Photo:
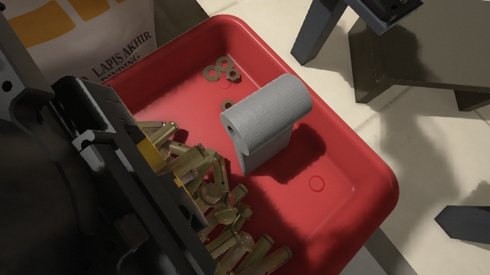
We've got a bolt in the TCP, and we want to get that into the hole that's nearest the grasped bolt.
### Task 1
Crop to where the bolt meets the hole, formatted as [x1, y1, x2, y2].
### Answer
[150, 90, 270, 210]
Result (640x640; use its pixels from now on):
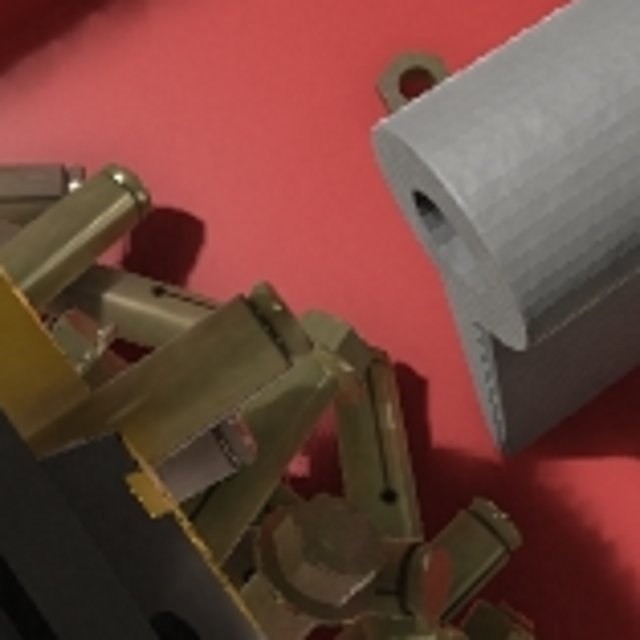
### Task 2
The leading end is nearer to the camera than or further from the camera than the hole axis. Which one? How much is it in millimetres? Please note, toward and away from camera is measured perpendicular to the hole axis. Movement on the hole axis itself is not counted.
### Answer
Hard to tell from this view: probably between 2.0 mm further and 13.0 mm further. A closer look or another angle would help.
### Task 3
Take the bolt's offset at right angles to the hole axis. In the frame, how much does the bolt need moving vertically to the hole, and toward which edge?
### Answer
3.2 mm, toward the bottom edge
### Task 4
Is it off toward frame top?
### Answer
Yes
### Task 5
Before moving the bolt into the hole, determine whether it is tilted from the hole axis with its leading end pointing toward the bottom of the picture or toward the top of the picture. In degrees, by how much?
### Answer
up, 1.3°
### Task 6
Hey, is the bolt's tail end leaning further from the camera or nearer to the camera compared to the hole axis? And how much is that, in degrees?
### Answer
further, 1.4°
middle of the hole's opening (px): (447, 241)
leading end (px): (291, 313)
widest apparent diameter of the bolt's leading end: 89 px
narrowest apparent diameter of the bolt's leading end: 3 px
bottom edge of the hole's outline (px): (481, 292)
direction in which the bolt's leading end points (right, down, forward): [0.80, -0.57, 0.21]
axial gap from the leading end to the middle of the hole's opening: 20.4 mm
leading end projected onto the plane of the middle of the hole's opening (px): (428, 223)
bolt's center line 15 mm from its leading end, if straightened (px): (184, 384)
